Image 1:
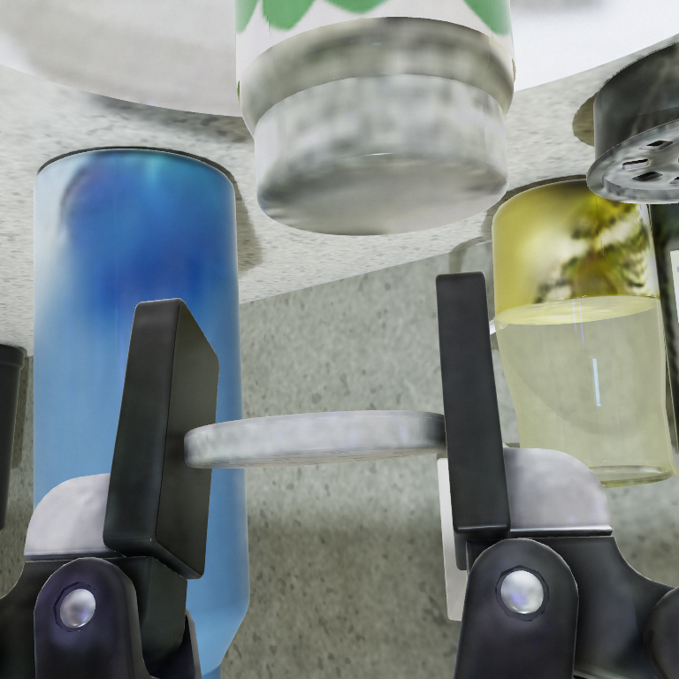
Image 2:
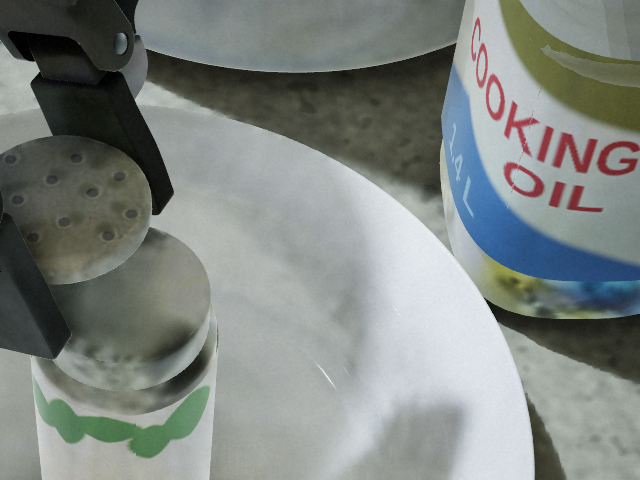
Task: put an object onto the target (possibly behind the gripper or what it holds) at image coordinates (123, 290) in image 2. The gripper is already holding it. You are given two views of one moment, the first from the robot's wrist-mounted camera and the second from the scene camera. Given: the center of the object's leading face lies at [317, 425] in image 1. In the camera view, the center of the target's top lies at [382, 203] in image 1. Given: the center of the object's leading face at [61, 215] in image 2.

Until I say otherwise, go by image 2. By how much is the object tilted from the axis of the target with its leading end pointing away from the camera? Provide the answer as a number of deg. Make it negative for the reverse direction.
-3

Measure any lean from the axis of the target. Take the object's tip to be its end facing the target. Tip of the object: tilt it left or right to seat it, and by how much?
Left by 2°

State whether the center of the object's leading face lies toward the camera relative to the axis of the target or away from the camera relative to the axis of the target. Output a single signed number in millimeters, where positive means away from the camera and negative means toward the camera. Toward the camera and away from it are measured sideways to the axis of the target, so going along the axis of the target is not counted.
-5

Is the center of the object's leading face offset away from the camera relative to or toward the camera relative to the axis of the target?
toward

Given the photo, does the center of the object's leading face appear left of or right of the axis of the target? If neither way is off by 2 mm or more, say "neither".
left

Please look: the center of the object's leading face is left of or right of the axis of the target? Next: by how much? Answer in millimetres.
left, 13 mm

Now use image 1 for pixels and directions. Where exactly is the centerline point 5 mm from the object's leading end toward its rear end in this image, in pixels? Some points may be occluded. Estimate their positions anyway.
[319, 459]

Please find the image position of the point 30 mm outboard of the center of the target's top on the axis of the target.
[394, 385]

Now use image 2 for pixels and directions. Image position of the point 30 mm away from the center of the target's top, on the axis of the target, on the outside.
[122, 211]

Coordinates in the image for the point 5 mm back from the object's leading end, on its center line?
[59, 200]

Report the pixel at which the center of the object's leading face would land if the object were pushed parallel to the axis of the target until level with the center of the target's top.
[67, 309]

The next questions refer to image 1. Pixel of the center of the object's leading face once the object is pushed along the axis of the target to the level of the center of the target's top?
[306, 193]

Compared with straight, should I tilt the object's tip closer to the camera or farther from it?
Closer to the camera.

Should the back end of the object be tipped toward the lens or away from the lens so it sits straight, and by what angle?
Away from the lens, 3°
